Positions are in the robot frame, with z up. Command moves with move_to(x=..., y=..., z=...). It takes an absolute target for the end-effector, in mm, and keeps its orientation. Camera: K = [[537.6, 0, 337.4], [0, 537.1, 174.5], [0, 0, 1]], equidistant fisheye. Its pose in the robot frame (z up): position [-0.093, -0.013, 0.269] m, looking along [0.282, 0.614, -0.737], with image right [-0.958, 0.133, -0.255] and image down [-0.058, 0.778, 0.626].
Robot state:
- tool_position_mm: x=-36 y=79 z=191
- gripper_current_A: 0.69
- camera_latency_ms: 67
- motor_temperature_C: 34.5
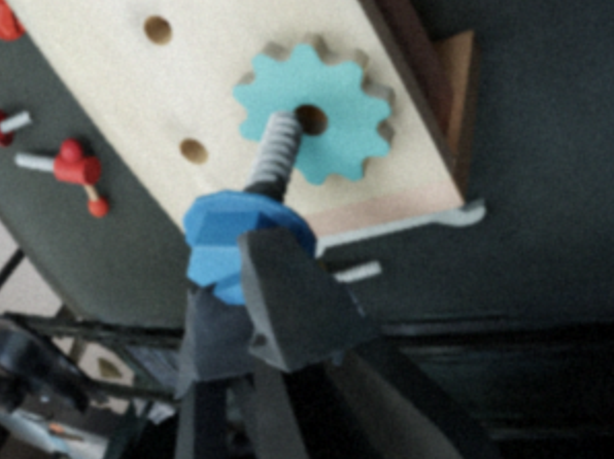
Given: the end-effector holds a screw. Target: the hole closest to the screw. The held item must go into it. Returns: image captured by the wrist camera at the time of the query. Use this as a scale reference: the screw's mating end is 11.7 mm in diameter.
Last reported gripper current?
0.69 A
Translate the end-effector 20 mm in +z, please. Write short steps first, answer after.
Now at x=-36 y=79 z=191
Move by x=0 y=0 z=20
x: -36 + 0 = -36
y: 79 + 0 = 79
z: 191 + 20 = 211
Answer: move_to(x=-36, y=79, z=211)
